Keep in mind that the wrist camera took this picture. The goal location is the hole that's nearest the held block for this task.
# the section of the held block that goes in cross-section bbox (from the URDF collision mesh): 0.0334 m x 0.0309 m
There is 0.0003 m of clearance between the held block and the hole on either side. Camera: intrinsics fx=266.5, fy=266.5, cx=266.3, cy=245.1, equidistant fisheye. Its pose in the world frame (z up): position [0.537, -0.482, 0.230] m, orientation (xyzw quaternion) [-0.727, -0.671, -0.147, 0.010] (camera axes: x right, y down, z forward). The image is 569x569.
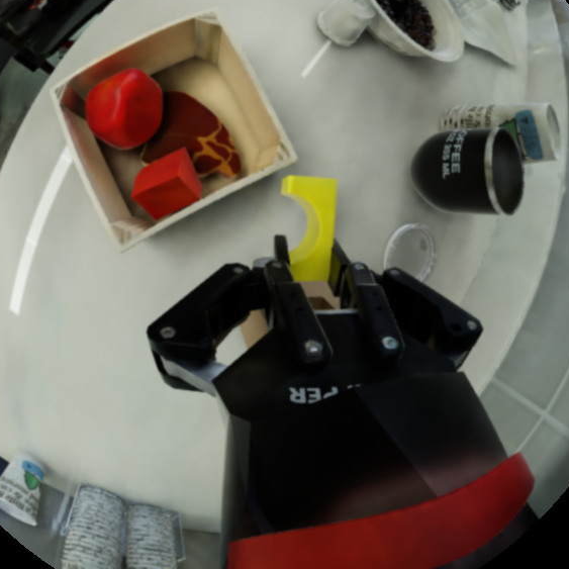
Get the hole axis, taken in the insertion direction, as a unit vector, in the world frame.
[0.99, -0.13, 0.00]

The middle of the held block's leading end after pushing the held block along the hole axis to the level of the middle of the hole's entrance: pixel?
[299, 306]

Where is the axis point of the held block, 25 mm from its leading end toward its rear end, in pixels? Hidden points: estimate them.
[306, 236]

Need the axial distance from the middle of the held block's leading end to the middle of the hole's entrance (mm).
22.3

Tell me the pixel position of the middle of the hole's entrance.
[311, 306]

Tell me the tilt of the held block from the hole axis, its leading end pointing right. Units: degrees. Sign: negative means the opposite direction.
1

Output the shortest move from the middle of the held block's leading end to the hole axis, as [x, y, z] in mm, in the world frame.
[1.1, 8.5, 1.2]

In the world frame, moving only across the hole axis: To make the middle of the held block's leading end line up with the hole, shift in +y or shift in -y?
+y

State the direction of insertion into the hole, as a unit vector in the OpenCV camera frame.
[-0.07, 0.98, 0.17]

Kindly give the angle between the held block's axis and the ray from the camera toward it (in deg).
75

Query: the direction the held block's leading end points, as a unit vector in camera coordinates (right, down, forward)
[-0.05, 0.99, 0.15]

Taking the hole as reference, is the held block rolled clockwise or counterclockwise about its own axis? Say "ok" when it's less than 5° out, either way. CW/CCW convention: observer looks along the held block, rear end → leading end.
Clockwise

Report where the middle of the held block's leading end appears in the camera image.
[303, 274]

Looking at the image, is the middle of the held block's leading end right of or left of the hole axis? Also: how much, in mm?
8.3 mm left

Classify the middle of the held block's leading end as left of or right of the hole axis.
Left

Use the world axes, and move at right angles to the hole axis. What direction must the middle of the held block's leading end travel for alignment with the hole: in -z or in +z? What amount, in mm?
1.2 mm +z

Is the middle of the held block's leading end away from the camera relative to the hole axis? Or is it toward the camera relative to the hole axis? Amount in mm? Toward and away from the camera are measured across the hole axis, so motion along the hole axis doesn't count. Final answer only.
2.3 mm toward

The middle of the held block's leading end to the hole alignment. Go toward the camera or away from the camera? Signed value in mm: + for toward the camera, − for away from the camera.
-2.3
